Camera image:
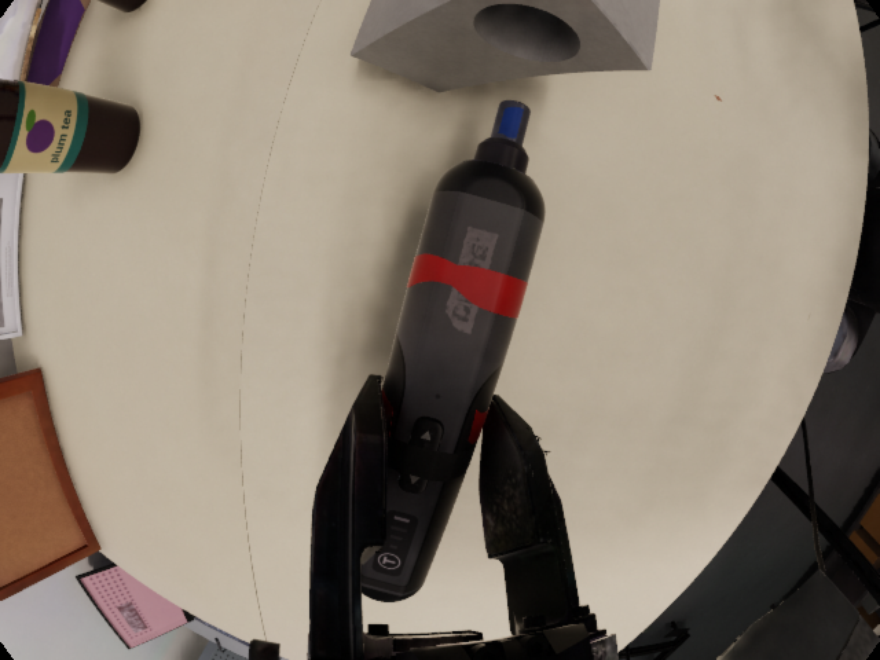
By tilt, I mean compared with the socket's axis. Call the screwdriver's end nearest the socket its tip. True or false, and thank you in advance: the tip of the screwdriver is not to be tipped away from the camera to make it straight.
True

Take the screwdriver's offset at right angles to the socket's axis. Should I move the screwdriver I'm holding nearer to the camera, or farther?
I should move it nearer.

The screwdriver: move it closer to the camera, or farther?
Closer

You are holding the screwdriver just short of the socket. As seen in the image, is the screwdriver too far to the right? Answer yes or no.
Yes

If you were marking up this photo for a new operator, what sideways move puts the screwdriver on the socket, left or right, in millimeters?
Left, 2.4 mm
